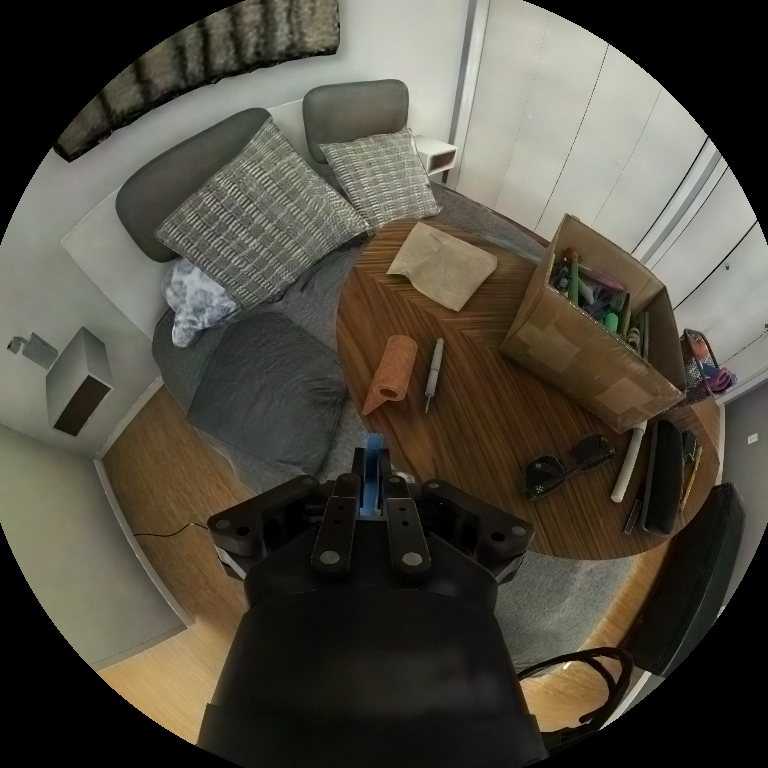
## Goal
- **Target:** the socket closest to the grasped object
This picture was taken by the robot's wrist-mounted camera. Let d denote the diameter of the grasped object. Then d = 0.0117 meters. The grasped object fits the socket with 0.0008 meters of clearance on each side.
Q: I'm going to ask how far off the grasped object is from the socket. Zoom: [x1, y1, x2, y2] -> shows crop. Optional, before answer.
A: [310, 370, 470, 530]
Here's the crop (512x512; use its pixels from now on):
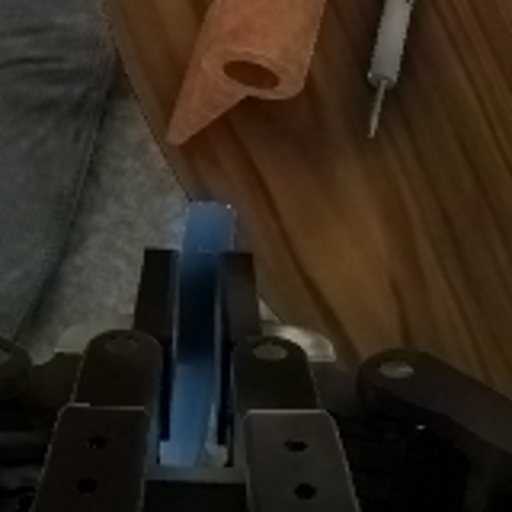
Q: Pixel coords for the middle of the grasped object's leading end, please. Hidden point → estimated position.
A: [211, 207]
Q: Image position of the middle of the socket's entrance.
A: [251, 75]
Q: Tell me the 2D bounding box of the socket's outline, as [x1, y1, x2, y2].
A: [222, 60, 280, 89]
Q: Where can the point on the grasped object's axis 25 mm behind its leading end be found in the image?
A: [197, 324]
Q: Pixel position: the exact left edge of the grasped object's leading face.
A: [187, 204]
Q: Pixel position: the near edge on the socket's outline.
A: [254, 63]
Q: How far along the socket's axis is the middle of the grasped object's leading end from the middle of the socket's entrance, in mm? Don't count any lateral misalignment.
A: 31.9 mm
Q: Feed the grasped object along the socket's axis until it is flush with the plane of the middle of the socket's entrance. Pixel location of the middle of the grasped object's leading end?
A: [250, 74]
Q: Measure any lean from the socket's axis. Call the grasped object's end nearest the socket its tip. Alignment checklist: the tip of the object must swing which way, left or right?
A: right
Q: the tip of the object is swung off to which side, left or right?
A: left
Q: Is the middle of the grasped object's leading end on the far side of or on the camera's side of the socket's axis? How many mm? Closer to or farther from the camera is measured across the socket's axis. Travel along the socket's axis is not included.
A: 0.0 mm
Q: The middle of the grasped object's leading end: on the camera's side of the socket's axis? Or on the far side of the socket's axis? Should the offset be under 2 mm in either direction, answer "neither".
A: neither
